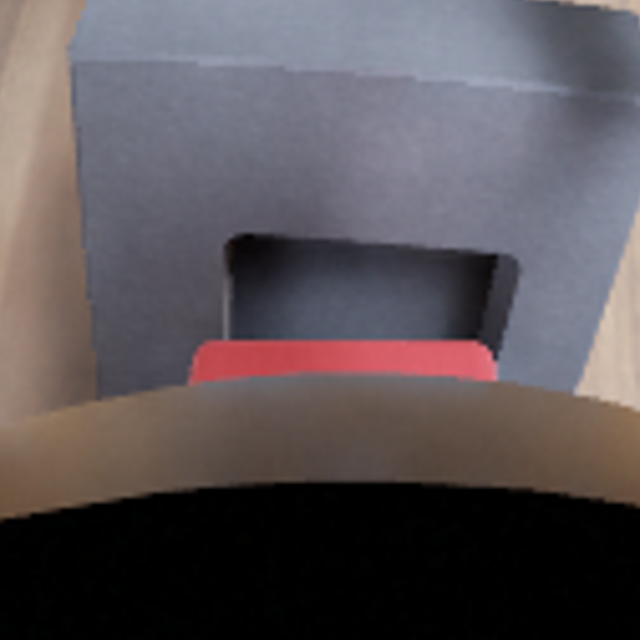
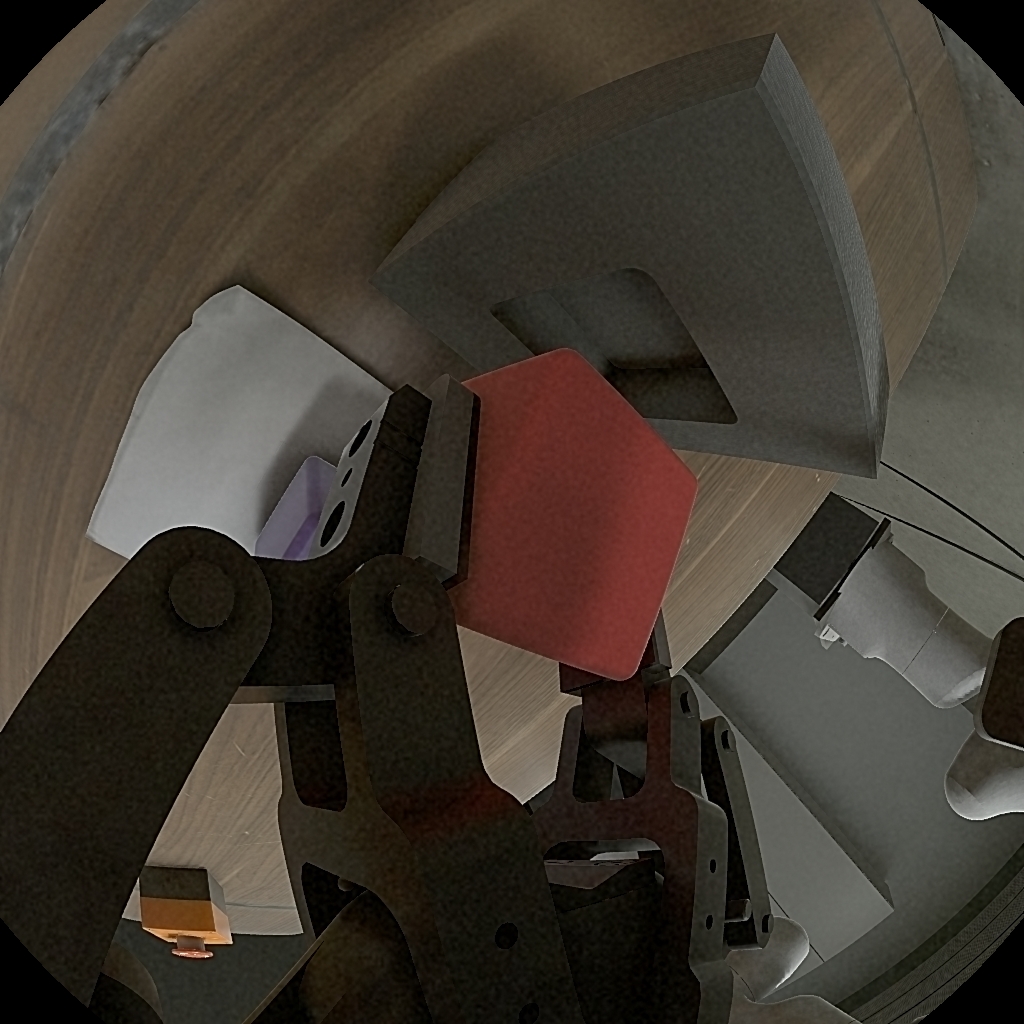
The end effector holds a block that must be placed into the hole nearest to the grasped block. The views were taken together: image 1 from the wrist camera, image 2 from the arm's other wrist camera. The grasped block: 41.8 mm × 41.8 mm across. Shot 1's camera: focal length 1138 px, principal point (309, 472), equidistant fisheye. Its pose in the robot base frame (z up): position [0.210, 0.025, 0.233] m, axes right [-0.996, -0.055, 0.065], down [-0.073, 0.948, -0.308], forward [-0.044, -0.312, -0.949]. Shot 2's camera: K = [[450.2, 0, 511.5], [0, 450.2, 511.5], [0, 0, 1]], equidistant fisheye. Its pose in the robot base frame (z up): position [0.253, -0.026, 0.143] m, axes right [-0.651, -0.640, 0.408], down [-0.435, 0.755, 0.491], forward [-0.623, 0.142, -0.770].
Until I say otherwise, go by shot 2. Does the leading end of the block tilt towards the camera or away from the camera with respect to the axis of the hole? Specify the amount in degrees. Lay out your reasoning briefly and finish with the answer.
If it were straight, the block would be seen about 69° from end-on
It's seen about 65° from end-on
Its back end leans 69 - 65 = 4° towards the camera, so its leading end points away from the camera
Answer: 4° away

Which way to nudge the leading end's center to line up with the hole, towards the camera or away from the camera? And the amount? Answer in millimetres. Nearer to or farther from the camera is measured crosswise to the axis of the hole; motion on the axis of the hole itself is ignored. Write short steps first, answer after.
Shot 2: leading end at (567, 427), hole at (612, 360)
Shot 1: leading end at (342, 440), hole at (361, 349)
Let g be the gap along the axis, d the offset away from shot 2's camera, and s the offset to the right in shot 2
s ≈ -2.2 mm
In shot 2 it looks 15.9 mm out along the axis: 0.86 g + 0.52 d + 0.01 s = 15.9
In shot 1 it looks -2.9 mm across the axis (right is positive): 0.57 d + 0.82 s = -2.9
Solving: g = 19.7 mm, d = -1.9 mm
Answer: 1.9 mm away

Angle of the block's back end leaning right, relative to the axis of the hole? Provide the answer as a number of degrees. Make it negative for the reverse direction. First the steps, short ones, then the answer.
Leading end at (567, 427)
30 mm back along its center line: (508, 567)
If it were straight, that would be at (497, 563)
The difference has a component of 11.7 px right
At about 5.45 px/mm, that's 11.7 / 5.45 = 2.1 mm
Its back end leans asin(2.1 / 30) = 4° that way, so its leading end points left
Answer: 4

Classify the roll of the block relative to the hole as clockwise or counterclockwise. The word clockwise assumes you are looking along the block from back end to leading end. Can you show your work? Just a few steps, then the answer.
Across its leading end, its midline runs from (492, 365) to (625, 477)
Matched to the hole, that would run from (498, 364) to (619, 476)
So it's rolled about 5° counterclockwise
Answer: counterclockwise

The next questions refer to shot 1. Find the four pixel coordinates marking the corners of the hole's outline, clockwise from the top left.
(224, 232), (525, 255), (474, 447), (221, 431)

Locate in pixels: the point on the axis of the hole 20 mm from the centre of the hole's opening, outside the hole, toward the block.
(361, 443)

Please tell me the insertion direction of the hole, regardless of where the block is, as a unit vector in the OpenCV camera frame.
[0.03, -0.78, 0.63]

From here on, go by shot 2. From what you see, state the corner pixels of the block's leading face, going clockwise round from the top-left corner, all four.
(439, 386), (572, 337), (703, 477), (563, 477)

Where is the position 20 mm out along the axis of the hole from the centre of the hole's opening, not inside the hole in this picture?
(575, 436)

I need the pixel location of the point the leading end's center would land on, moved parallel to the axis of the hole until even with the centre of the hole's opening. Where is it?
(605, 351)

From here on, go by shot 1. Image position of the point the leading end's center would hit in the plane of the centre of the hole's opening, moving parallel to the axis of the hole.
(343, 348)

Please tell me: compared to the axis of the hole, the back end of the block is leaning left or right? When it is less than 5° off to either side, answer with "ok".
ok

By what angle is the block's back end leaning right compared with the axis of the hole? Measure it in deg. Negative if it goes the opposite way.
1
